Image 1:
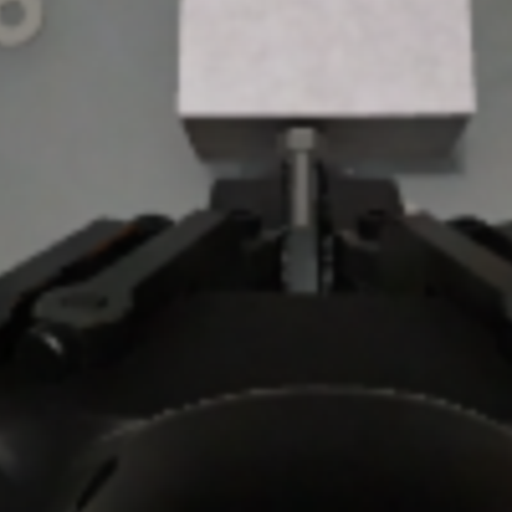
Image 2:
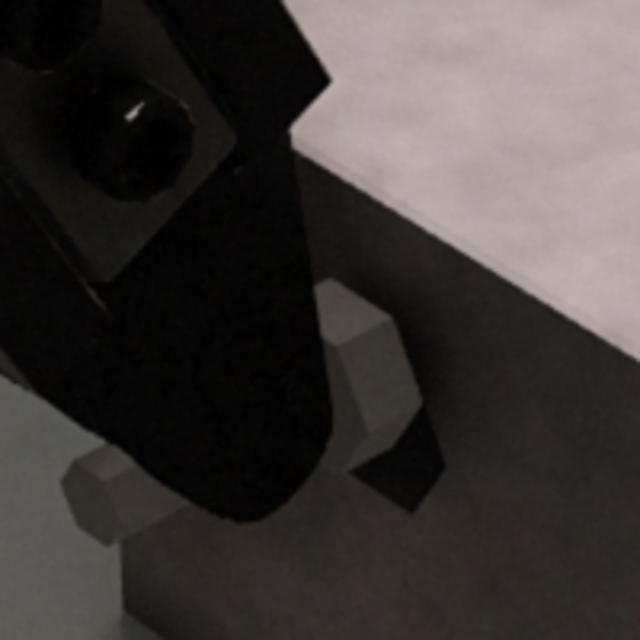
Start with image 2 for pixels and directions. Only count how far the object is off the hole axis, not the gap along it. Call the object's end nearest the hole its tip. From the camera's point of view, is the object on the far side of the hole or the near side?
The near side
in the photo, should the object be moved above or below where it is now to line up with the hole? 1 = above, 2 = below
2
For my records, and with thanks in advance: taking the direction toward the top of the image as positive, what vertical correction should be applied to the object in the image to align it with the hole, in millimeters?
-3 mm
